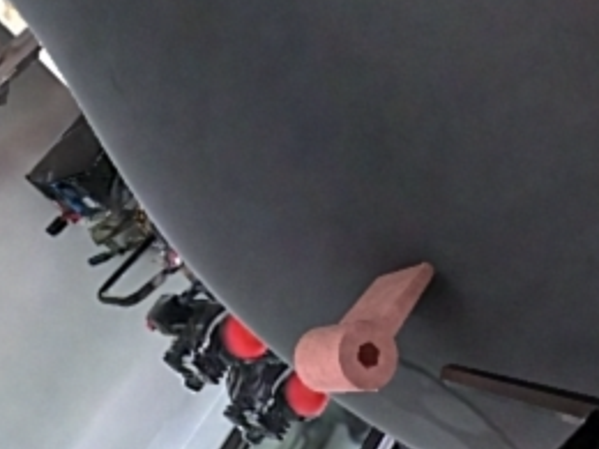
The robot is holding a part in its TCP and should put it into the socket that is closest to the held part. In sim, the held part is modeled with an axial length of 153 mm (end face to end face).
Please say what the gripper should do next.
Swing the part's back end 7° toward the top of the picture and 14° away from the viewer, pivoting on its leading end. Shift the part 6 mm toward the top of the picture and 22 mm toward the viewer. Then push it straight in.
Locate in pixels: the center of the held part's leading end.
[449, 374]
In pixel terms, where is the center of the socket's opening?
[368, 355]
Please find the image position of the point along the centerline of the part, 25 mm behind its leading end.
[496, 387]
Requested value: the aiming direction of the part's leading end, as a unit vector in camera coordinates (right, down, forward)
[-0.27, 0.09, 0.96]
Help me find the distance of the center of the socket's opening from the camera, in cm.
18.6 cm
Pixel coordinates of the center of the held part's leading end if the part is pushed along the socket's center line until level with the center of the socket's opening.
[445, 374]
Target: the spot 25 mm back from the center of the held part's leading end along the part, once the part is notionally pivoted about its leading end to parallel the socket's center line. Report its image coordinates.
[518, 371]
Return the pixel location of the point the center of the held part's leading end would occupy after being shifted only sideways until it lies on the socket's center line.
[372, 354]
